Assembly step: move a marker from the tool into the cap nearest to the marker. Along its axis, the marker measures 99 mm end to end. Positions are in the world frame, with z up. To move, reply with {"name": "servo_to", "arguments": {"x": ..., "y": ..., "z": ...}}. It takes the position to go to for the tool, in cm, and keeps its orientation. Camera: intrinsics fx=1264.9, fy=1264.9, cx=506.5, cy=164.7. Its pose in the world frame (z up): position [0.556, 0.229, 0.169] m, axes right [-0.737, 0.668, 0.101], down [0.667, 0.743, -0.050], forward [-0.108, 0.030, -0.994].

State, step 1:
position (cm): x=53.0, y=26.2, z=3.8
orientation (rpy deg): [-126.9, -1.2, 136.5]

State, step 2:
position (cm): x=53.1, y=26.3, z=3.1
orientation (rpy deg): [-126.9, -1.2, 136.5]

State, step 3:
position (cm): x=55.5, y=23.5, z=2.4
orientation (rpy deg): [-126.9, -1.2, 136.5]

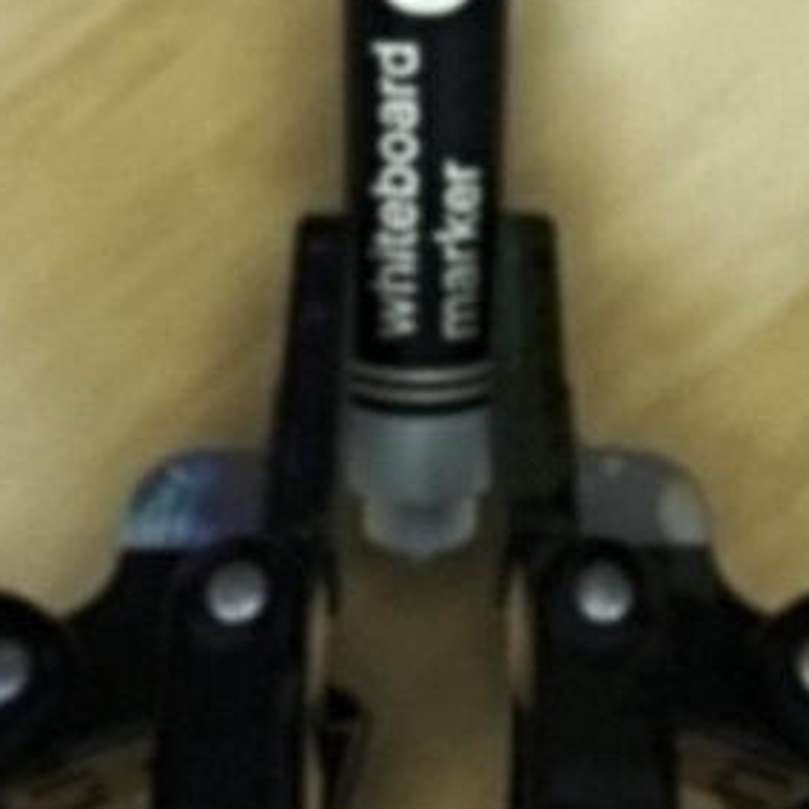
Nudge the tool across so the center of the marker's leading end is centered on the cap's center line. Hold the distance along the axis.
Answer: {"name": "servo_to", "arguments": {"x": 56.0, "y": 22.8, "z": 2.4}}
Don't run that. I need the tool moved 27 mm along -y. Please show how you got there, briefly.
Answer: Now at x=55.5, y=23.5, z=2.4
Move by x=0.0, y=-2.7, z=0.0
x: 55.5 + 0.0 = 55.5
y: 23.5 - 2.7 = 20.8
z: 2.4 + 0.0 = 2.4
So: {"name": "servo_to", "arguments": {"x": 55.5, "y": 20.8, "z": 2.4}}
